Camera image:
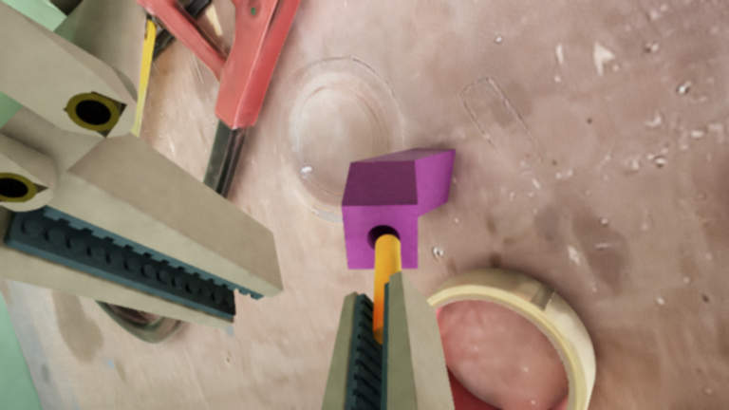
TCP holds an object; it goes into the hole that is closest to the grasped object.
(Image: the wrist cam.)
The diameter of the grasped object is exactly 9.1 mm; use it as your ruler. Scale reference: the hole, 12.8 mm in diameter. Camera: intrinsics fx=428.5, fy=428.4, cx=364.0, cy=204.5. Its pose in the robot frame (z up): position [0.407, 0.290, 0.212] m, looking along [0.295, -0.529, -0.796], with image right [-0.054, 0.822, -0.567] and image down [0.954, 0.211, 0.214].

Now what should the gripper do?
Tilt the object's tail end 3.9° to the near side, pivoting on its leading end. Move the object 1.7 mm left and 3.0 mm to the far side. Then push it straight in.
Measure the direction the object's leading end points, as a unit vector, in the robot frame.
[-0.30, -0.52, -0.80]
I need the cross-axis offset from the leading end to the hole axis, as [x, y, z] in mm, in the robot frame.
[3.0, -1.8, 0.2]
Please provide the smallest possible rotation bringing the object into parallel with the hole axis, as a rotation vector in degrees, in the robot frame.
[1, -3, 2]
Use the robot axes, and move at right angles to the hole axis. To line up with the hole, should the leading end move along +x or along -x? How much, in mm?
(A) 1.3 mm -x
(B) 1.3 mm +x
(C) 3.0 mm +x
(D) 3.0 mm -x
C
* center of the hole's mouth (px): (383, 238)
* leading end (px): (387, 240)
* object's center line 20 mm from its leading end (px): (387, 278)
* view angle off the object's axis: 39.4°
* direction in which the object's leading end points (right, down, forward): [0.04, -0.57, 0.82]
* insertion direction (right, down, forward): [0.07, -0.51, 0.86]
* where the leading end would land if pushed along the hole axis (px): (388, 232)
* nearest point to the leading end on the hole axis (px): (383, 246)
